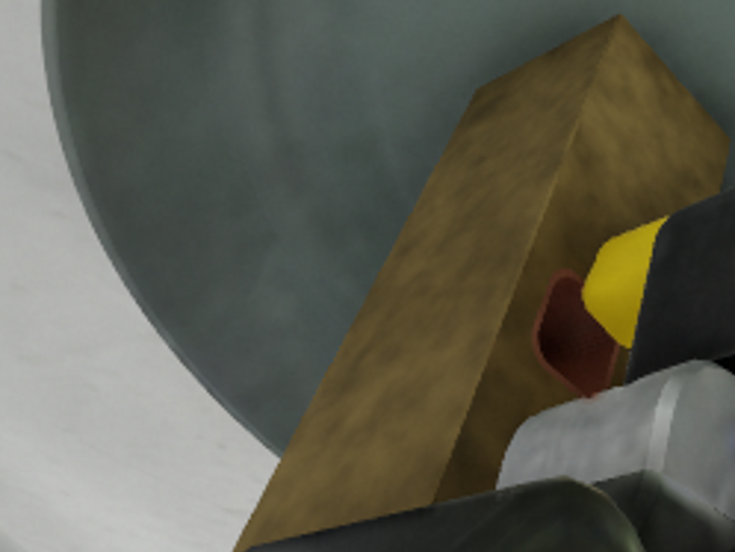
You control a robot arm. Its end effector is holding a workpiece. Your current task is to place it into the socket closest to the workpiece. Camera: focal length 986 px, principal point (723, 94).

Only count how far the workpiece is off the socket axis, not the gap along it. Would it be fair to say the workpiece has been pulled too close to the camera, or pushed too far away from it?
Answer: pushed

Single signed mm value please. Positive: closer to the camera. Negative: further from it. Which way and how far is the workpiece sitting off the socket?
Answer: -4.0

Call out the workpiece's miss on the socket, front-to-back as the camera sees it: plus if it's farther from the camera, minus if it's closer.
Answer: +4.0 mm

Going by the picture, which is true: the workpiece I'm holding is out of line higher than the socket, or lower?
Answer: higher

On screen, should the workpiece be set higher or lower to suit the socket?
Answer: lower

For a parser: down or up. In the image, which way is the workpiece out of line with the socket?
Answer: up

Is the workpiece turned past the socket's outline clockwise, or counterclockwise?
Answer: clockwise

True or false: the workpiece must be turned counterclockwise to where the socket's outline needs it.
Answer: True
